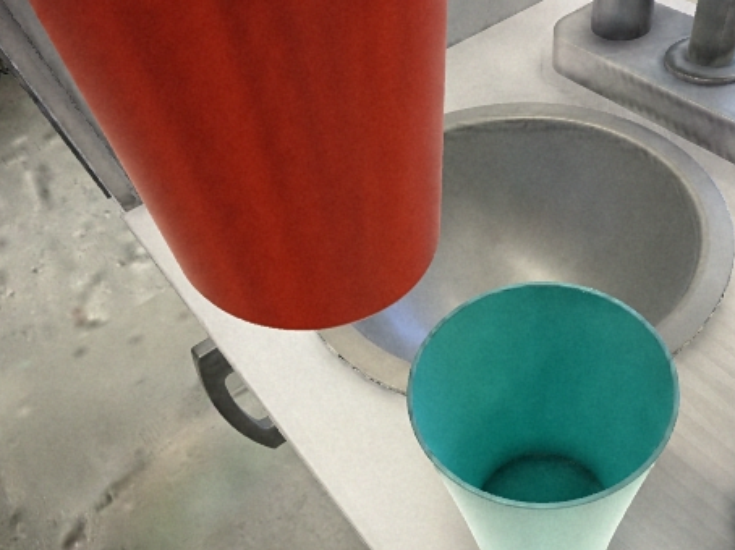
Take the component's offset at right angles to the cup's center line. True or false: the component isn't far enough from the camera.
False
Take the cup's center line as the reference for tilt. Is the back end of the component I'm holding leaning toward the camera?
Yes.
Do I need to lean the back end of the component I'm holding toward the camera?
No.
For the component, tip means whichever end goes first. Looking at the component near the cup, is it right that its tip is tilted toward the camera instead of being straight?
No
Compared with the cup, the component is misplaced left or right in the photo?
Left
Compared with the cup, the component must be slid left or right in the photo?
Right
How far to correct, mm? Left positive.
-29.2 mm
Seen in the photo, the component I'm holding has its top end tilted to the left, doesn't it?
No
